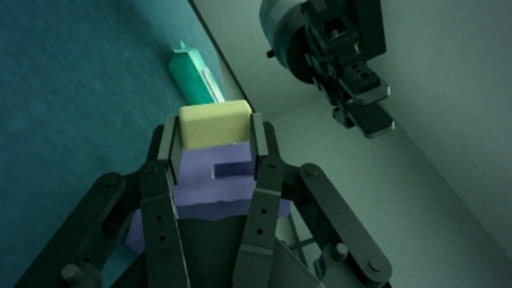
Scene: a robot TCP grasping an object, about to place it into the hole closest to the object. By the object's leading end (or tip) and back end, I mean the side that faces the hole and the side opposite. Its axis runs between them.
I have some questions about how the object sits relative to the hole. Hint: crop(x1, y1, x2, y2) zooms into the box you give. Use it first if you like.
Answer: crop(140, 40, 330, 230)
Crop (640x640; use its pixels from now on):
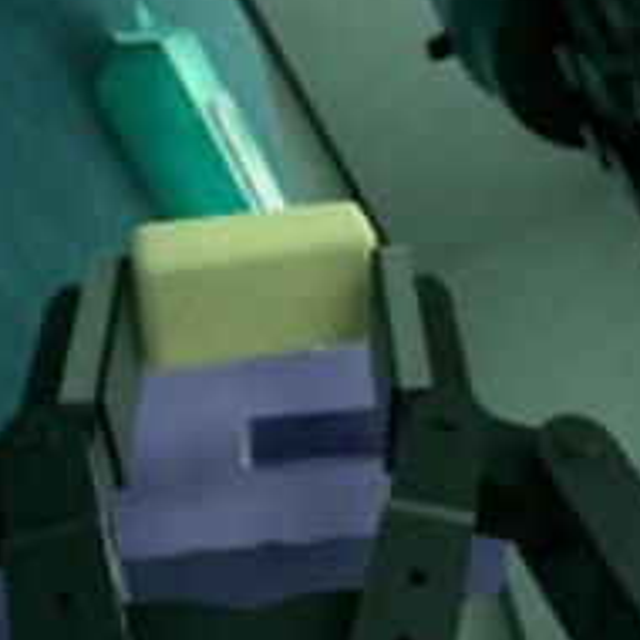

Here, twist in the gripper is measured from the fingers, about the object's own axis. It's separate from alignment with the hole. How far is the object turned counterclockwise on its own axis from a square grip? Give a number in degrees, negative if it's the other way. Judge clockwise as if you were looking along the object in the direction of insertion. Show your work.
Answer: Across its leading end, its midline runs from (147, 357) to (363, 324)
Square in the fingers, that would run from (147, 345) to (366, 335)
So it's rolled about 11° counterclockwise
So: 11

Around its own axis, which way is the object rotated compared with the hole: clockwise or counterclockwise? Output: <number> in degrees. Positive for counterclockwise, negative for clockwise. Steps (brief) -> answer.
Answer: Across its leading end, its midline runs from (147, 357) to (363, 324)
Matched to the hole, that would run from (147, 346) to (366, 334)
So it's rolled about 10° counterclockwise
So: 10

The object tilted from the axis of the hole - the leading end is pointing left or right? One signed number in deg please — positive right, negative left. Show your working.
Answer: Leading end at (258, 340)
20 mm back along its center line: (250, 249)
If it were straight, that would be at (248, 251)
The difference has a component of 2.1 px right
At about 5.58 px/mm, that's 2.1 / 5.58 = 0.4 mm
Its back end leans asin(0.4 / 20) = 1° that way, so its leading end points left
So: -1

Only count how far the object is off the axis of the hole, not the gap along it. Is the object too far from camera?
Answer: No

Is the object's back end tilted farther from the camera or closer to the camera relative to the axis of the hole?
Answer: farther

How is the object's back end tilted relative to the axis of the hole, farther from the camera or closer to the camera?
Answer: farther

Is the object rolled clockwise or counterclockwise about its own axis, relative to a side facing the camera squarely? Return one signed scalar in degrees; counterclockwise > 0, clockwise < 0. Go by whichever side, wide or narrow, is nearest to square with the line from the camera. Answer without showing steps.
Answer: 8

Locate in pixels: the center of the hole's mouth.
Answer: (343, 435)

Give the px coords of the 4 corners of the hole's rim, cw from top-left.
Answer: (243, 418), (435, 402), (448, 453), (243, 470)

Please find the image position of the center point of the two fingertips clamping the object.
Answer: (255, 305)

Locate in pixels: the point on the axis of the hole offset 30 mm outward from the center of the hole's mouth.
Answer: (339, 329)

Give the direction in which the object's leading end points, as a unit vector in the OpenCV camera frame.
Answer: [-0.02, 0.82, 0.57]

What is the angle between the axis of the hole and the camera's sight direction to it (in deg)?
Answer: 48

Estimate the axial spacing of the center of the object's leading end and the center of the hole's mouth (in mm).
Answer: 36.2
